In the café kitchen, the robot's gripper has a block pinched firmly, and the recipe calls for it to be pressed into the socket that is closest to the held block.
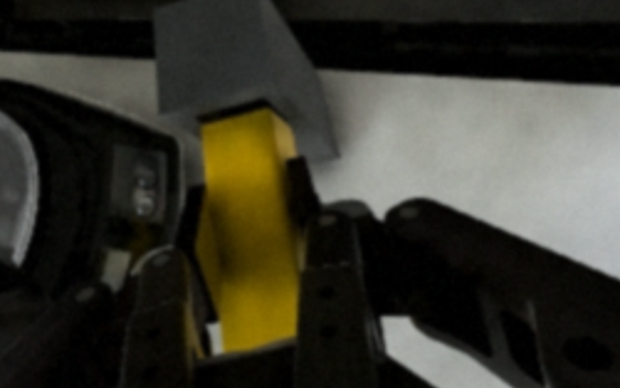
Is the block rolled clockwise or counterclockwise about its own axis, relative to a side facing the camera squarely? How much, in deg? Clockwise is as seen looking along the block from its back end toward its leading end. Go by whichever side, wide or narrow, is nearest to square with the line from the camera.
counterclockwise, 18 degrees
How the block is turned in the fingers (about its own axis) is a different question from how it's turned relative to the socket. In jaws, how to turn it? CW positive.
+11°
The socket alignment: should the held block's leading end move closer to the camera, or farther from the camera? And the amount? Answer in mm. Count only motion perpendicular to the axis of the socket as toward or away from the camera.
Can't tell exactly from this view: probably between 8.0 mm closer and 3.0 mm farther. I'd look again from closer, or from another side.
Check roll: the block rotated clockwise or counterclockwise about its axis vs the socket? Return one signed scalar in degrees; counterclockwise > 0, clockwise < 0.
0
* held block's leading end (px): (247, 126)
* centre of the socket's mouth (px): (242, 119)
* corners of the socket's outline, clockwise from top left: (192, 117), (264, 97), (287, 120), (223, 137)
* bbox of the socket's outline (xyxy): [192, 97, 287, 137]
